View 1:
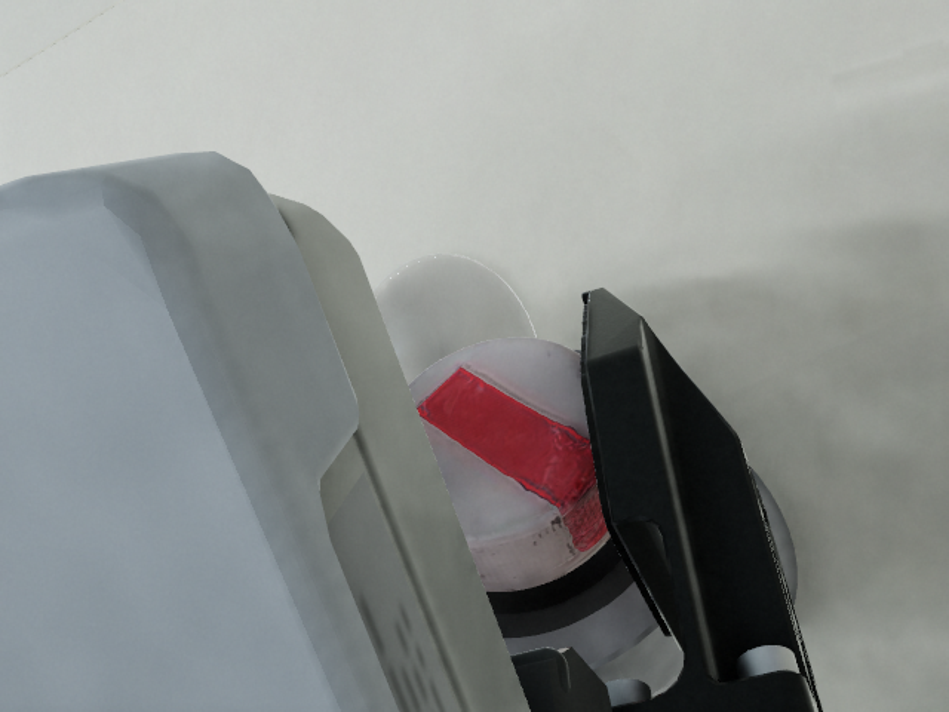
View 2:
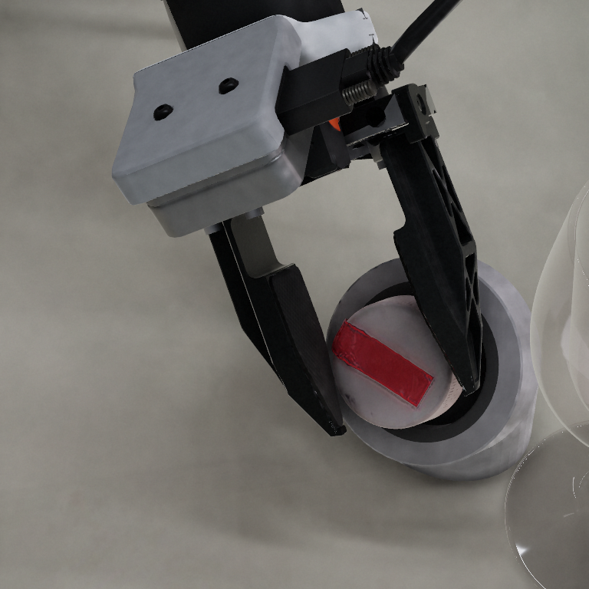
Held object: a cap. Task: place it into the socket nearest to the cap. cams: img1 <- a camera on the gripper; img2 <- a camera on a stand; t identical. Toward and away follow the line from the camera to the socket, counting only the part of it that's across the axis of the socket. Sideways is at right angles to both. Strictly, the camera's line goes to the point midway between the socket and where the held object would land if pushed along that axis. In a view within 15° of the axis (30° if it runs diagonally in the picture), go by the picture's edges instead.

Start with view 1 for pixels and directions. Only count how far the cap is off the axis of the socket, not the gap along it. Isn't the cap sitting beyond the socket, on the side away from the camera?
No
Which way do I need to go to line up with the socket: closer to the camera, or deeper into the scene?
Deeper into the scene.
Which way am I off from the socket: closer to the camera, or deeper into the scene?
Closer to the camera.
